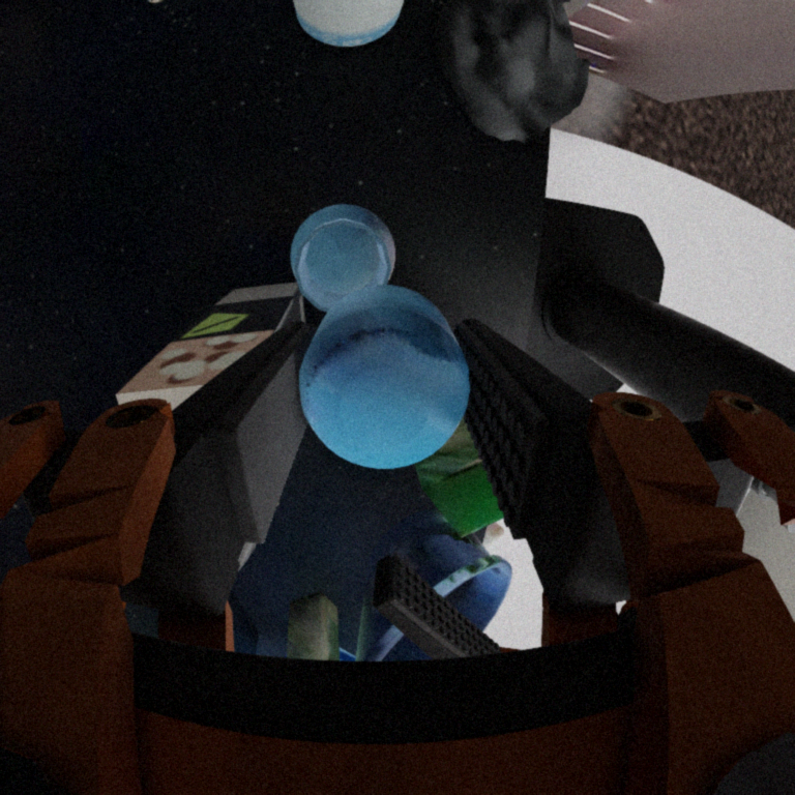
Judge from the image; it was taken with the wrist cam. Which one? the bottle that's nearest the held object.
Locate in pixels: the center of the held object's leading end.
[384, 354]
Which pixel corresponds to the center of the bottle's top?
[342, 268]
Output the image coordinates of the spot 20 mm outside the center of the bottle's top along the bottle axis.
[342, 278]
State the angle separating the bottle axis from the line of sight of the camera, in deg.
8 degrees
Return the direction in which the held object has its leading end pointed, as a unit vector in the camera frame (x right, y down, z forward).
[-0.03, -0.44, 0.90]
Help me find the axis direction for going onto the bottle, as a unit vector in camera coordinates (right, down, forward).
[-0.13, -0.44, 0.89]
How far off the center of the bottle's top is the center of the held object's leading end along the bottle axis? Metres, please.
Unclear from nearly end-on: about 0.0280 to 0.0430 m. A look from the side would settle it.
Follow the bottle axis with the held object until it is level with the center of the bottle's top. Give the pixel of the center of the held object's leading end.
[375, 321]
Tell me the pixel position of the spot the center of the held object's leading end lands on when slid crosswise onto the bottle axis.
[342, 286]
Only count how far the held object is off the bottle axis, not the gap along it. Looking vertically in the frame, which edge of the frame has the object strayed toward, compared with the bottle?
The bottom edge
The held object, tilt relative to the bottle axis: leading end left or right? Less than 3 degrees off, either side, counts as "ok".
Right
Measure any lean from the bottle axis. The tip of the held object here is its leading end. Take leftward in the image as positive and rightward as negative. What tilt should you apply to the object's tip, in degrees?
5°
